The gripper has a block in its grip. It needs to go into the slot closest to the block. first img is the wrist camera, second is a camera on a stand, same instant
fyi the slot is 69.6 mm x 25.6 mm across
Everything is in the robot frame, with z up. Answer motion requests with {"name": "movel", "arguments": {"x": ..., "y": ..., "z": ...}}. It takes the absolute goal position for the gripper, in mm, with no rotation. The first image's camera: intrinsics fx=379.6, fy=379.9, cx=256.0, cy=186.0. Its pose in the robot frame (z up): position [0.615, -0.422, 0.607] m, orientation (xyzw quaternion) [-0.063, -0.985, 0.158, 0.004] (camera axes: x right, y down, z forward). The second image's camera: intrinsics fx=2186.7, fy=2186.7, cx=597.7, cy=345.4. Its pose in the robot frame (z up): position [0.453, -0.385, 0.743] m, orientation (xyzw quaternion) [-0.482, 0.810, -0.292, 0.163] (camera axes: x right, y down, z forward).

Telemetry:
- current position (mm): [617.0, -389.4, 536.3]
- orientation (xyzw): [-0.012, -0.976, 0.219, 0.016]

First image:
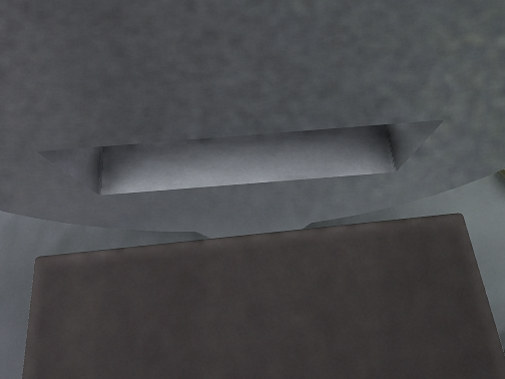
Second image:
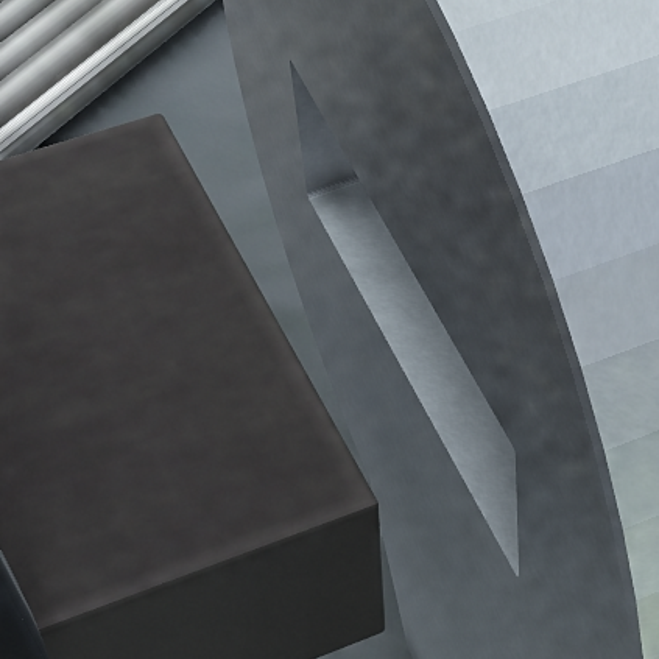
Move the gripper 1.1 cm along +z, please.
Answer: {"name": "movel", "arguments": {"x": 617.0, "y": -389.4, "z": 547.3}}
